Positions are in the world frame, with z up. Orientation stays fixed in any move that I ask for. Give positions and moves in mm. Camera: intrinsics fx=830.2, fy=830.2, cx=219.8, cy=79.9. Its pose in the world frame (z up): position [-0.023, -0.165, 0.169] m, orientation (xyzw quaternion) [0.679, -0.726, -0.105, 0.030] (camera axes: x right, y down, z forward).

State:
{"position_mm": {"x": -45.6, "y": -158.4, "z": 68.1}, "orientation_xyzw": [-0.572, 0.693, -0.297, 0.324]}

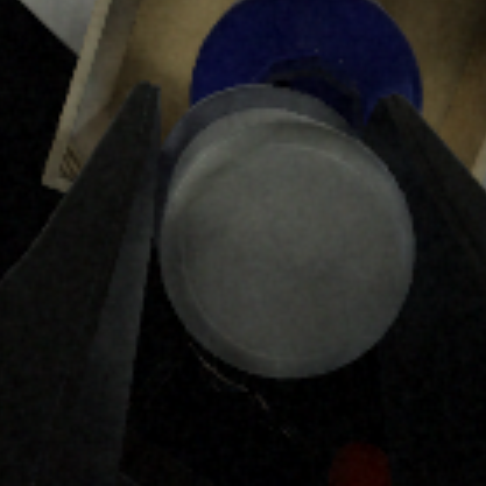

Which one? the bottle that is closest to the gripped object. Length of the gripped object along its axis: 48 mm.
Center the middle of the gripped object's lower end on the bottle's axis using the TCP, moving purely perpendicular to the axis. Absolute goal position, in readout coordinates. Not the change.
{"x": -47.1, "y": -165.4, "z": 68.1}
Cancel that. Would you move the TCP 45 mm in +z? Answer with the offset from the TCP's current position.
{"x": 0.0, "y": 0.0, "z": 45.0}
